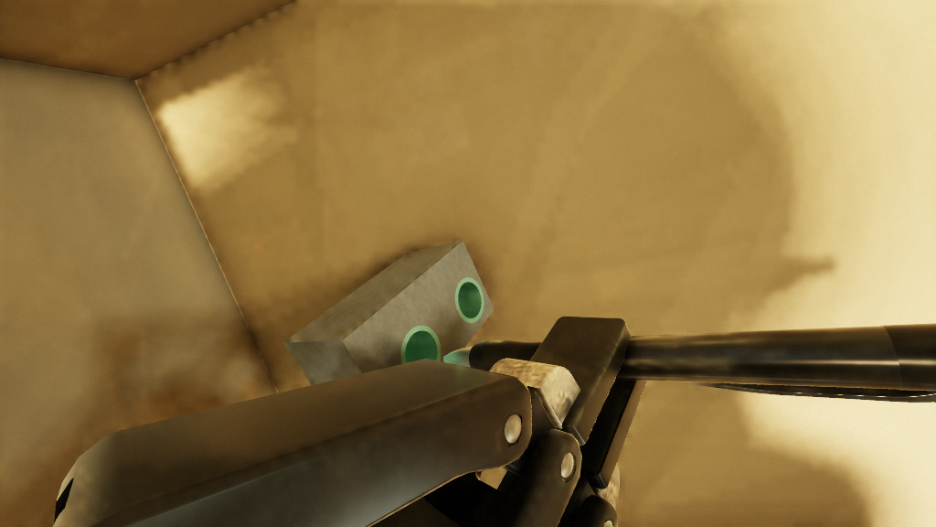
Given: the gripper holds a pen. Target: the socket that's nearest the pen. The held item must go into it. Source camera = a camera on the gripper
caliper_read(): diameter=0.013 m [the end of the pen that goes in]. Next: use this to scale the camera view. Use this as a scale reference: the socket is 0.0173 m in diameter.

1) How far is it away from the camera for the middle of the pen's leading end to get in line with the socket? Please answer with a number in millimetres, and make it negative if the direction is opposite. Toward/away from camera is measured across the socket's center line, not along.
-7.1
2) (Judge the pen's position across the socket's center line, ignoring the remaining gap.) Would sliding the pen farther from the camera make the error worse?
Yes
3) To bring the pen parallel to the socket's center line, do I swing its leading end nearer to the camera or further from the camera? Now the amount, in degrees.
0 deg
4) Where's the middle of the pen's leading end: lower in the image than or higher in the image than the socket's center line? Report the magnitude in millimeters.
lower, 2.3 mm
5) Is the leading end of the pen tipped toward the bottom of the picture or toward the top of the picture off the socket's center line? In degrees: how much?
down, 1 deg
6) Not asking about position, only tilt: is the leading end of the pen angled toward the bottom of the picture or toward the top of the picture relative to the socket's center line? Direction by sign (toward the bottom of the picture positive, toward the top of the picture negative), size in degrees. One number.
1
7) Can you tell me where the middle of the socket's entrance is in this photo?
(422, 352)
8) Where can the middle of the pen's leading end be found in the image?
(444, 359)
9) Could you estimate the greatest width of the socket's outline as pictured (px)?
45 px
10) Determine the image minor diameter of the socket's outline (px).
32 px
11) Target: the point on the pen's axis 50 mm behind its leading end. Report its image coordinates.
(561, 358)
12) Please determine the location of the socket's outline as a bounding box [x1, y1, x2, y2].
[405, 330, 437, 375]
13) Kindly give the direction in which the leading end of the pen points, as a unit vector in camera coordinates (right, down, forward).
[-0.77, 0.17, 0.62]
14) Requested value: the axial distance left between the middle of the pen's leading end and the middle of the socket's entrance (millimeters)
5.8 mm
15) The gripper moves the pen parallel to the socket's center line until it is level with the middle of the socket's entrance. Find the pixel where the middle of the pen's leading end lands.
(434, 358)
